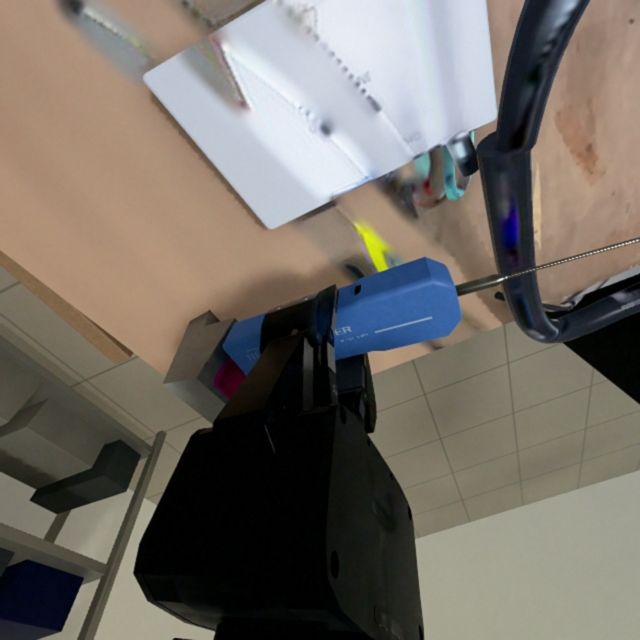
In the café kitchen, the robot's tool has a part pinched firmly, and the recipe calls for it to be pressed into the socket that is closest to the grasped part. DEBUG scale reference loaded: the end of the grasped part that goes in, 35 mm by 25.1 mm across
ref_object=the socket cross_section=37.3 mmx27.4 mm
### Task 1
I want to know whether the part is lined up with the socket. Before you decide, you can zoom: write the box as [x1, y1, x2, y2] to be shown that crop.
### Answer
[130, 180, 410, 460]
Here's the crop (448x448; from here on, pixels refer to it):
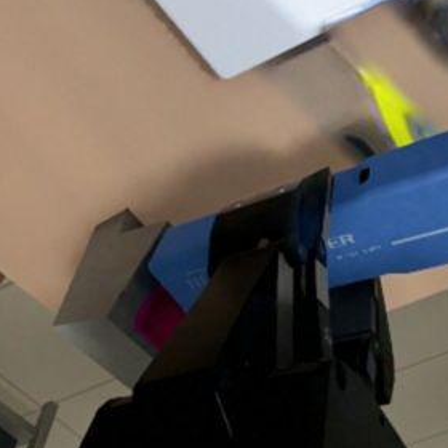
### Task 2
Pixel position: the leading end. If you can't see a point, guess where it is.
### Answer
[177, 275]
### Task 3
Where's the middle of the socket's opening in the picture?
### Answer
[181, 325]
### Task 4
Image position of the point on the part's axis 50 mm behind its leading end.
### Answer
[282, 245]
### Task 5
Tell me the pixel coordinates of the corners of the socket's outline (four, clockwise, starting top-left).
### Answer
[168, 272], [217, 325], [194, 377], [137, 325]
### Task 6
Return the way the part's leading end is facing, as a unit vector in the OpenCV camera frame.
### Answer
[-0.90, 0.26, 0.36]
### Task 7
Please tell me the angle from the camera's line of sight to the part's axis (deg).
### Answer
53.7°
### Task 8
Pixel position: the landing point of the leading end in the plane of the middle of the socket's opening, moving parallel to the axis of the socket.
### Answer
[169, 276]
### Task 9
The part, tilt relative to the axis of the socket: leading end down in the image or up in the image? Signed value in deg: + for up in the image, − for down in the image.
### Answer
-4.0
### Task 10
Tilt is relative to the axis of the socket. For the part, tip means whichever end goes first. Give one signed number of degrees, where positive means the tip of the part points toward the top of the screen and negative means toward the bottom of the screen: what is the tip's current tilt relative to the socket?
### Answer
-4.0
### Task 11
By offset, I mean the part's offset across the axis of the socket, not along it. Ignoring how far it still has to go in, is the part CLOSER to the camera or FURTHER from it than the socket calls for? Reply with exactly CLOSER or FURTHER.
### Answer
CLOSER
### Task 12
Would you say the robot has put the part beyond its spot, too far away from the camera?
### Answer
No
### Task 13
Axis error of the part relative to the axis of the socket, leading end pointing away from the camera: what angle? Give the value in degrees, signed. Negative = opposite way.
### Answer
-7.8
